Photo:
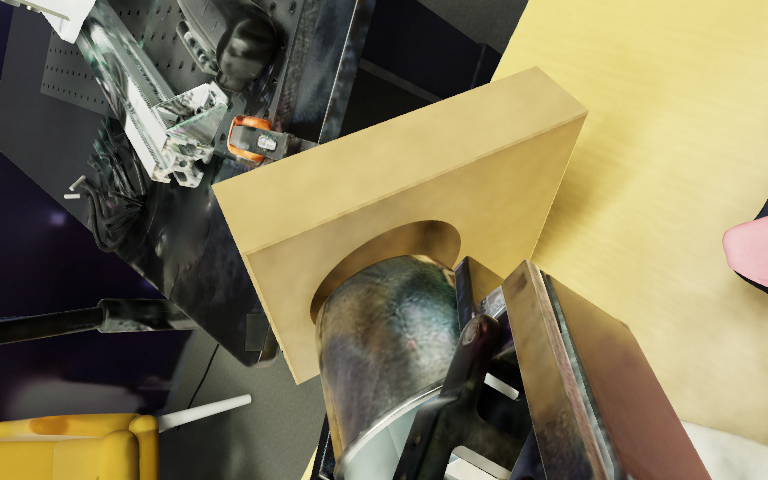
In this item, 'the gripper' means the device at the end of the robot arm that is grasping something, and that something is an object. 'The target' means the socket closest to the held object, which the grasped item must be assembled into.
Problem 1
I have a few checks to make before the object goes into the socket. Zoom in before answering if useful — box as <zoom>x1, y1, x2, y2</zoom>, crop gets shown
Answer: <zoom>200, 140, 510, 450</zoom>
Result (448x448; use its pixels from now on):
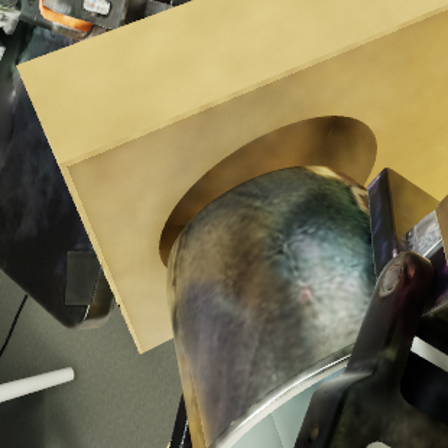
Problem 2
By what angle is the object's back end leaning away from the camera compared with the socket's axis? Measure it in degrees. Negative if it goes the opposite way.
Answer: -5.4
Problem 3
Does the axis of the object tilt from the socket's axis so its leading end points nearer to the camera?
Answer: no
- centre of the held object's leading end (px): x=264, y=234
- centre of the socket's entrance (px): x=273, y=204
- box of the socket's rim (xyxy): [159, 115, 376, 280]
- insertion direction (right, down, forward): [-0.47, -0.71, 0.52]
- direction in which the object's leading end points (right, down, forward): [-0.39, -0.70, 0.60]
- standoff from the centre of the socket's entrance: 5.8 mm
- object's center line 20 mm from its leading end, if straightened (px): x=300, y=293
